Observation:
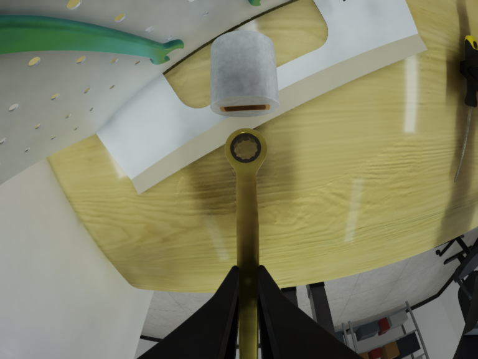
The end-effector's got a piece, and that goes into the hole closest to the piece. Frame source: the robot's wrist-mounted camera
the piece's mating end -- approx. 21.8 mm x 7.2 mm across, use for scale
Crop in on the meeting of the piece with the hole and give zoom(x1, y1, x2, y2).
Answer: zoom(120, 80, 360, 320)
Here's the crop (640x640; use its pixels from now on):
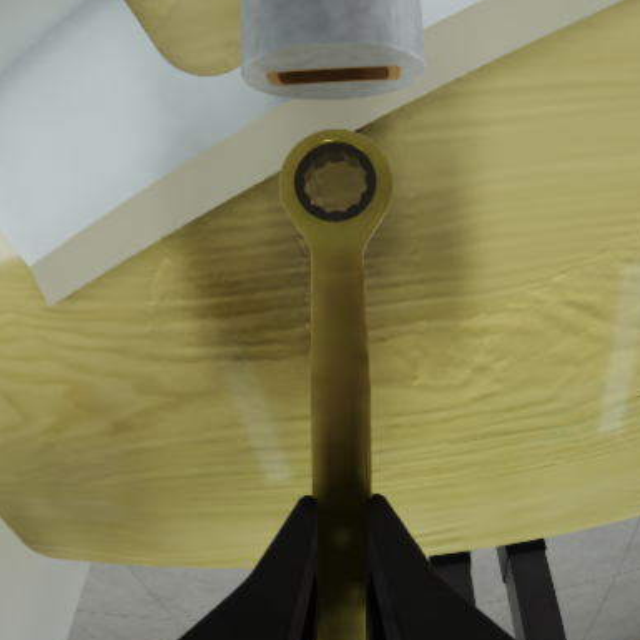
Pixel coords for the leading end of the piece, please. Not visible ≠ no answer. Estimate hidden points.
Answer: [334, 132]
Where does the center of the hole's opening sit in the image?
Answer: [333, 75]
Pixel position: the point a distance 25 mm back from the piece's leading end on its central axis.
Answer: [337, 258]
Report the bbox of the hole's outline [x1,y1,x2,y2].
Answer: [275, 66, 389, 84]
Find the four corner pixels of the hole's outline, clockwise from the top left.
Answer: [275, 73], [389, 66], [388, 79], [282, 84]
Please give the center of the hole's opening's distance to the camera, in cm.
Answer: 11.6 cm
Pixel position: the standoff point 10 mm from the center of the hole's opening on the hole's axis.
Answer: [335, 122]
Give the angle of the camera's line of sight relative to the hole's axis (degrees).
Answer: 72
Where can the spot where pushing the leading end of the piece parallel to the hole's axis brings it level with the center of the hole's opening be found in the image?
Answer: [332, 73]
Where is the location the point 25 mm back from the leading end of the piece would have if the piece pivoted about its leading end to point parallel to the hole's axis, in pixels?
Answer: [339, 259]
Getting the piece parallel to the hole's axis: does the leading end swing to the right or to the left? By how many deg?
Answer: 1 degree left
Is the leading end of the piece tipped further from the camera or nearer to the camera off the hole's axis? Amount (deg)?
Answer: 8 degrees further
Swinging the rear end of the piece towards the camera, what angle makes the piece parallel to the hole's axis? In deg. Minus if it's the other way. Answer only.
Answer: -8
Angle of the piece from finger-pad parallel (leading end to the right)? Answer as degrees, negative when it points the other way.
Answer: 0
